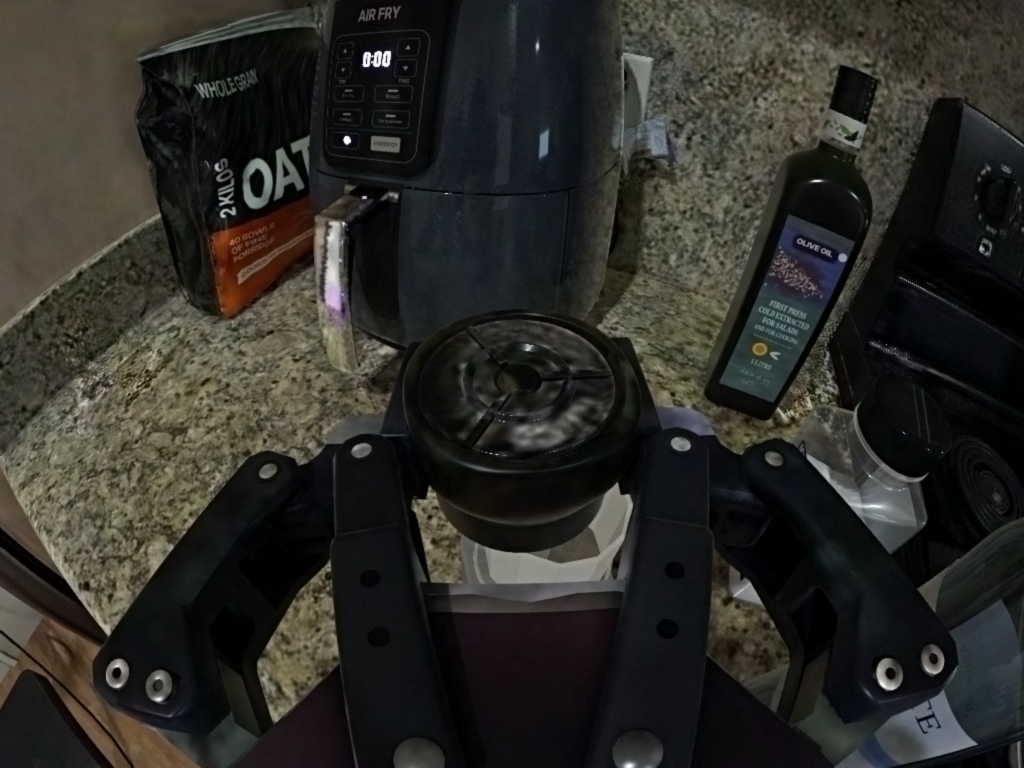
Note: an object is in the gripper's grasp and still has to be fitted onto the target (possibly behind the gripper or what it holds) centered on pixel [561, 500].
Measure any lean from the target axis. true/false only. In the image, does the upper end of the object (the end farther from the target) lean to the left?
true
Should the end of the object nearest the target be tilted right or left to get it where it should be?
left
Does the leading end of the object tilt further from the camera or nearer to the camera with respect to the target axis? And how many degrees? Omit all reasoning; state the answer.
Further, 1.4 degrees
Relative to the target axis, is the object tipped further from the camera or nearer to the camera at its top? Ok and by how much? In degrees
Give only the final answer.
Nearer, 1.4 degrees
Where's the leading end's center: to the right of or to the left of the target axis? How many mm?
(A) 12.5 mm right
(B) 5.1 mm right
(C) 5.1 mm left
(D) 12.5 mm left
D
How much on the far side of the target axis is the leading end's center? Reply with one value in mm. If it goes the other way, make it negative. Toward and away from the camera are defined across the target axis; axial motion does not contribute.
+1.5
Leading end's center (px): [519, 478]
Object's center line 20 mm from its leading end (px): [519, 432]
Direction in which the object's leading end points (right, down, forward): [0.02, 0.71, 0.70]
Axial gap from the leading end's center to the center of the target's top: 4.5 mm
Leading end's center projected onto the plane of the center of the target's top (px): [518, 487]
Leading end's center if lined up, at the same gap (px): [563, 491]
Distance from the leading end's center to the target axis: 12.6 mm
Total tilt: 4.6 degrees
